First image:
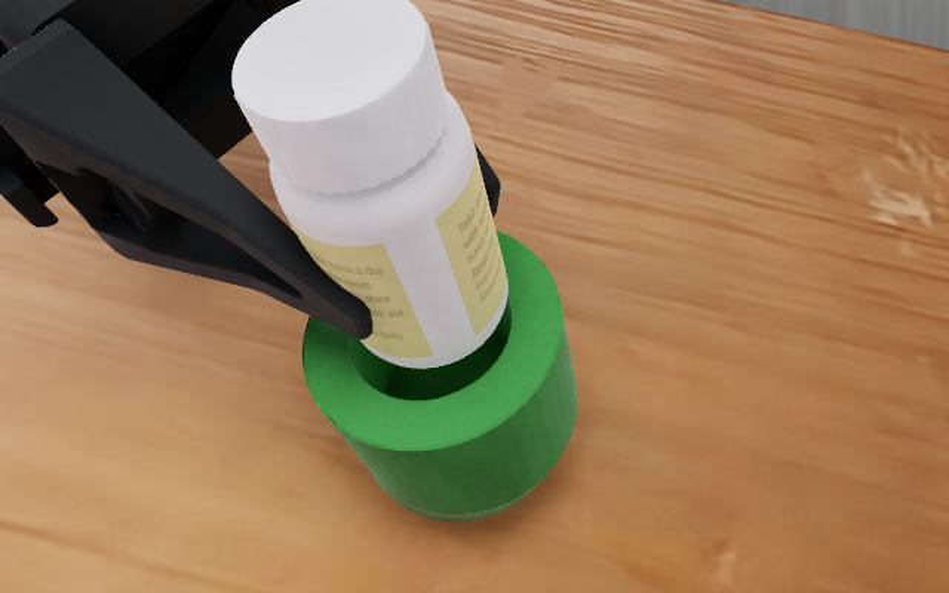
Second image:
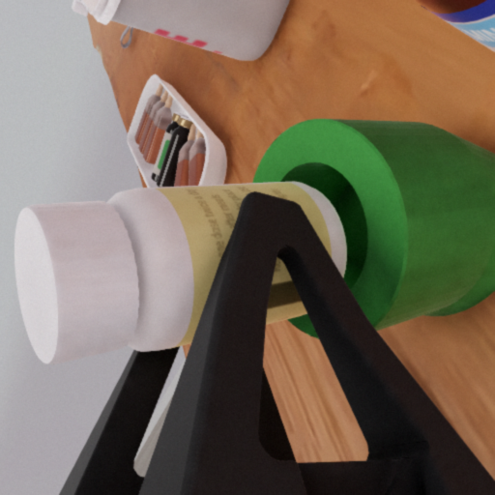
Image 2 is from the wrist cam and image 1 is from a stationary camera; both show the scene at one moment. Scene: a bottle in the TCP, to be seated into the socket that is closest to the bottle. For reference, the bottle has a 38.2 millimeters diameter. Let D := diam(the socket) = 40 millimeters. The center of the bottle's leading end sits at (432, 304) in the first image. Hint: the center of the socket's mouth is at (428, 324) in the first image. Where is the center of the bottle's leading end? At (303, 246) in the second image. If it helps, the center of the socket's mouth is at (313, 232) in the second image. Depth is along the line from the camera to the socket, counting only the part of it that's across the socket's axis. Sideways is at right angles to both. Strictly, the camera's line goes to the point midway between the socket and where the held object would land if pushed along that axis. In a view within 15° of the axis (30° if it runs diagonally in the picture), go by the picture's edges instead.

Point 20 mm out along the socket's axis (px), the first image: (406, 275)
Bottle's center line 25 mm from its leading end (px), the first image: (405, 240)
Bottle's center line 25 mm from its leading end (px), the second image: (232, 256)
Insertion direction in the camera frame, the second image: [0.80, -0.12, 0.59]
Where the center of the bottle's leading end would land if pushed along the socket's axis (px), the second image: (307, 245)
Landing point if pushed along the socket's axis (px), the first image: (433, 307)
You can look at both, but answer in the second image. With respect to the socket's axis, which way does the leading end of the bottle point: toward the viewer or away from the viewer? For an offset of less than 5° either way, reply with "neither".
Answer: neither
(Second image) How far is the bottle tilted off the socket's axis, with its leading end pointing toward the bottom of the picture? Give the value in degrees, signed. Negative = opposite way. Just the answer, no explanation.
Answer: 1
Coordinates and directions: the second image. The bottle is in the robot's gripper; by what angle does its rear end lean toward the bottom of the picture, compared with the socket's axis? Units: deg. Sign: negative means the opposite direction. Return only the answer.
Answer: -1
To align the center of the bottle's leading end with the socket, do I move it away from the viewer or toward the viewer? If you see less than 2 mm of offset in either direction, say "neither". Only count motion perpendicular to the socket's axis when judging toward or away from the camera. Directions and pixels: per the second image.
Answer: Toward
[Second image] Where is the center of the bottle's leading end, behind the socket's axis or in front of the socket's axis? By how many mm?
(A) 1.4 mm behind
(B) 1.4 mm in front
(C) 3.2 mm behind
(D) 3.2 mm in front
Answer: C
